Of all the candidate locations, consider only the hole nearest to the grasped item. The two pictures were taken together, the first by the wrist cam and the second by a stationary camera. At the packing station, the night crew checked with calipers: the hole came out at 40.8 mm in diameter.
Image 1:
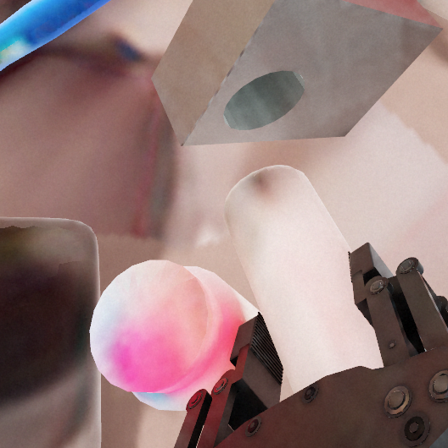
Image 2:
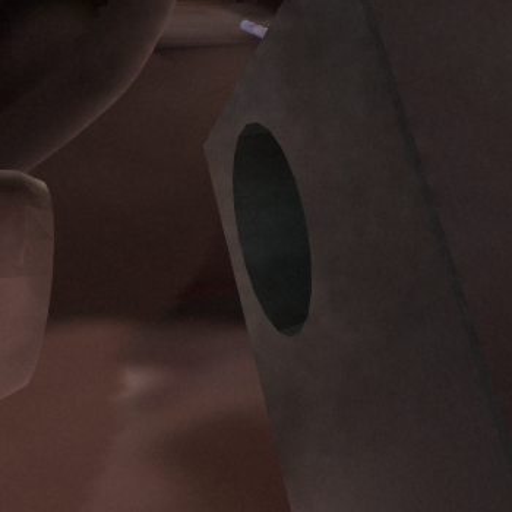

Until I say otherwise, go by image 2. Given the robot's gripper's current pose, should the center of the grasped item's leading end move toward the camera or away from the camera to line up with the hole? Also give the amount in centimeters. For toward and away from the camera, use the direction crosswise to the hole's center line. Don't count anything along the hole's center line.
Toward, 2.4 cm
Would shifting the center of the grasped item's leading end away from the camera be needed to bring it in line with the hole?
No
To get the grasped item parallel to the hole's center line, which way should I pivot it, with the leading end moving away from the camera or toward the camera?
Toward
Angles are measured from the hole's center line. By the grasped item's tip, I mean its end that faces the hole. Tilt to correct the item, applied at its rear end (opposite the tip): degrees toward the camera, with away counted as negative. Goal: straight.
-7°
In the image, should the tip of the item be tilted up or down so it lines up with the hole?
up
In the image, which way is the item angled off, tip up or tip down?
Tip down
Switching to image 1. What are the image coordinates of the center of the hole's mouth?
[265, 101]
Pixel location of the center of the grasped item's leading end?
[264, 194]
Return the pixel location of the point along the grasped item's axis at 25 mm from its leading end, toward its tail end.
[287, 240]
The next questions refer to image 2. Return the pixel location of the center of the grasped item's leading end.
[30, 281]
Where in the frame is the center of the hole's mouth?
[267, 228]
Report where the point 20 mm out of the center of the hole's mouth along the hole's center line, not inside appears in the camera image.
[142, 257]
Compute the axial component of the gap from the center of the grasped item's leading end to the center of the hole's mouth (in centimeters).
3.4 cm
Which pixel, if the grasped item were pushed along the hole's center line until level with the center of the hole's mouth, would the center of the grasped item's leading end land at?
[233, 235]
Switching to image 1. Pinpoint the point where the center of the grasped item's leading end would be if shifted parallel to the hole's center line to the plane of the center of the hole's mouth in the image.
[233, 134]
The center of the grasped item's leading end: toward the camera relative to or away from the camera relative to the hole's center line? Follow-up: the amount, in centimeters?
Away, 1.2 cm
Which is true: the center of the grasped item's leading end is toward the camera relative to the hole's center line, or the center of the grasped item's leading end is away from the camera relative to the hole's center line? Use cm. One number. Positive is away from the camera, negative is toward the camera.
1.2
